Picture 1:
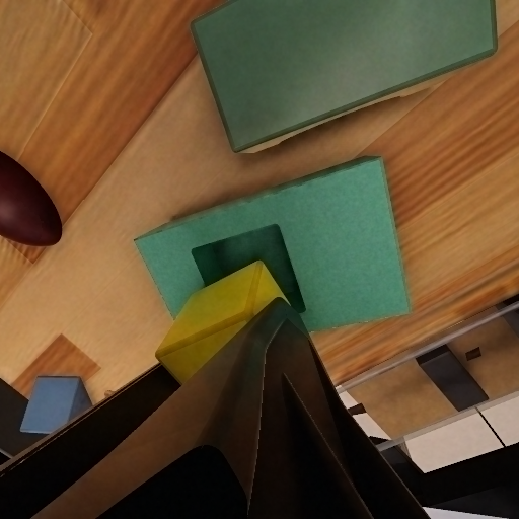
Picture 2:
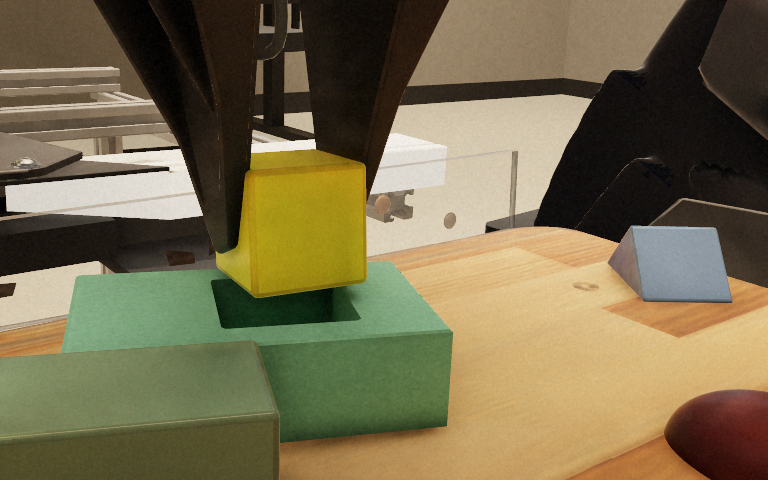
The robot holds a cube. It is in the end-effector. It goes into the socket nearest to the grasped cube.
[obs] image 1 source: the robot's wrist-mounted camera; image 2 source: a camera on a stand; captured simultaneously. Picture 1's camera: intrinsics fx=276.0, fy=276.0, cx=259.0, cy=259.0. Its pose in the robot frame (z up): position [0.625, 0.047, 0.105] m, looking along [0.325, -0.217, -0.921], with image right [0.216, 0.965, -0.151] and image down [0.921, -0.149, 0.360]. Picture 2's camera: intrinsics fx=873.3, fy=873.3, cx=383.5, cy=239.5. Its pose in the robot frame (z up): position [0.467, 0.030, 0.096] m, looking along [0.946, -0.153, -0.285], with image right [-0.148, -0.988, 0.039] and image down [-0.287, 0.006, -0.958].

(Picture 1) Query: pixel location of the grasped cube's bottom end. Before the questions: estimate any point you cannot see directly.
(248, 310)
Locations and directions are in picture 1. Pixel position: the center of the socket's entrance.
(248, 280)
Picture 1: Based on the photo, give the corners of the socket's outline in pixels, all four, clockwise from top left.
(189, 249), (278, 222), (307, 311), (224, 329)
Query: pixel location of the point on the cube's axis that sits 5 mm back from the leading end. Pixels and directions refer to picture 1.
(246, 319)
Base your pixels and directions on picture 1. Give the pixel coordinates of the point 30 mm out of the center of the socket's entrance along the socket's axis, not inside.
(225, 336)
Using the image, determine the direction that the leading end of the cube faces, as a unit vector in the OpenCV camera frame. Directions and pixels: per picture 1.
[0.10, -0.41, 0.90]
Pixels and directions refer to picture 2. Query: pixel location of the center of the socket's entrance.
(282, 298)
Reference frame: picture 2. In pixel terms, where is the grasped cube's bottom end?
(289, 276)
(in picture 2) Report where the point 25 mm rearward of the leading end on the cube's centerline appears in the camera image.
(286, 175)
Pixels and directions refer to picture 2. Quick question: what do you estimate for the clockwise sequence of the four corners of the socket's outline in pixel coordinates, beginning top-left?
(210, 279), (332, 273), (362, 320), (221, 329)
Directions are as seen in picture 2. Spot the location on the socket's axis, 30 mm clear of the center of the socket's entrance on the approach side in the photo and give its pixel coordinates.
(282, 173)
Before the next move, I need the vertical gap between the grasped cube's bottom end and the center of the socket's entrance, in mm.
2.0 mm
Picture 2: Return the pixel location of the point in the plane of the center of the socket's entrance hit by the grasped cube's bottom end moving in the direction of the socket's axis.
(289, 284)
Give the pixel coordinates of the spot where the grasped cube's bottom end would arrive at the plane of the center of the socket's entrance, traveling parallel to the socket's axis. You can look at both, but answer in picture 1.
(249, 307)
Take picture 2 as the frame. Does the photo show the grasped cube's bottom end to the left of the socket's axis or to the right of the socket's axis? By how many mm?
Right, 1.8 mm
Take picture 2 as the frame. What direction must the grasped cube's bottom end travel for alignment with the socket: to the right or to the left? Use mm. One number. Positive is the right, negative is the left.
-1.8
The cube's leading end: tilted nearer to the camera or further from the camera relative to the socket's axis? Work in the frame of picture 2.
Nearer
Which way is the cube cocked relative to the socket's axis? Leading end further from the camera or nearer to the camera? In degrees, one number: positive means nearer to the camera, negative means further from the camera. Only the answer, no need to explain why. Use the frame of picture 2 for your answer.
4
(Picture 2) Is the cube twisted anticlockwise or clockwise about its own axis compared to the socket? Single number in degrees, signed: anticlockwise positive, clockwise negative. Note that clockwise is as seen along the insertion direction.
12
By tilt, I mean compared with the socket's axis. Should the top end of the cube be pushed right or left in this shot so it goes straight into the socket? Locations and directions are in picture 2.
Right.
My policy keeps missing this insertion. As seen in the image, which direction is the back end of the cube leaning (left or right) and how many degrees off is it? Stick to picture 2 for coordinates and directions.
Left, 2 degrees
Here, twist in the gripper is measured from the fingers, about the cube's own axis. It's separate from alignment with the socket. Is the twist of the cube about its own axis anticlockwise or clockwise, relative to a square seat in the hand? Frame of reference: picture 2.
Clockwise
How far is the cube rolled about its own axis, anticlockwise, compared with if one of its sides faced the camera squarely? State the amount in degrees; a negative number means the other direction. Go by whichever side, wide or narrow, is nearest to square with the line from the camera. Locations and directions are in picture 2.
20
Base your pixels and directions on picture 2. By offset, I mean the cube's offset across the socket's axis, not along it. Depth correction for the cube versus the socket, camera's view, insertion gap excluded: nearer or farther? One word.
nearer
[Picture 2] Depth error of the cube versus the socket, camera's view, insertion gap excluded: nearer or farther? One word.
farther
